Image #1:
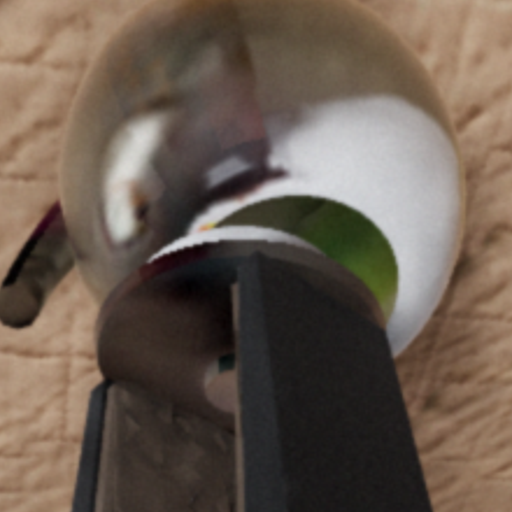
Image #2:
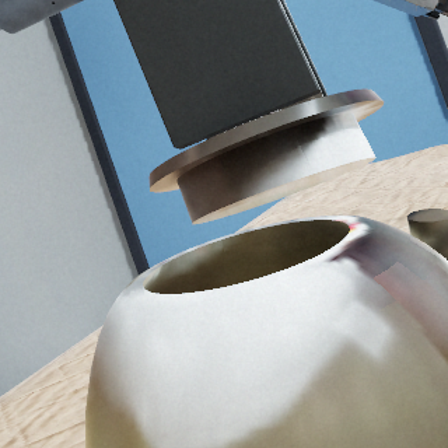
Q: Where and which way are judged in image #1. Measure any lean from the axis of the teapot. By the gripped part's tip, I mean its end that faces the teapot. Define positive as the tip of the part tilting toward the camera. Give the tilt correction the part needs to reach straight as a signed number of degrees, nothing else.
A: -12

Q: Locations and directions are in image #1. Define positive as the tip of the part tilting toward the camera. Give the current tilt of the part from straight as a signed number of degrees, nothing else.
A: 12

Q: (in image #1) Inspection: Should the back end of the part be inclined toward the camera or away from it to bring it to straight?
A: The back end should be inclined 12° toward the camera.

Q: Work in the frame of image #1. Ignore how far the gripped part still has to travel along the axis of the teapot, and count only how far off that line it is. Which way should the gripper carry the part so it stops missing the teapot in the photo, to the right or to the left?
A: It should carry it to the right.

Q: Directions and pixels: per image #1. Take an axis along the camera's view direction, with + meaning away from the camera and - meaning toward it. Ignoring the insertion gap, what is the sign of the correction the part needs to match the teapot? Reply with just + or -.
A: +

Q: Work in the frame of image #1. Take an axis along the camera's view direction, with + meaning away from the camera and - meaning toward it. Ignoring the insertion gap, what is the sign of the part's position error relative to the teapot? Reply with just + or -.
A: -

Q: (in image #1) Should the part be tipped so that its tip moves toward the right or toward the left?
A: Its tip should move toward the left.

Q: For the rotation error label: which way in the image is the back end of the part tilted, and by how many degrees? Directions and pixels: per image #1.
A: Left, 7°
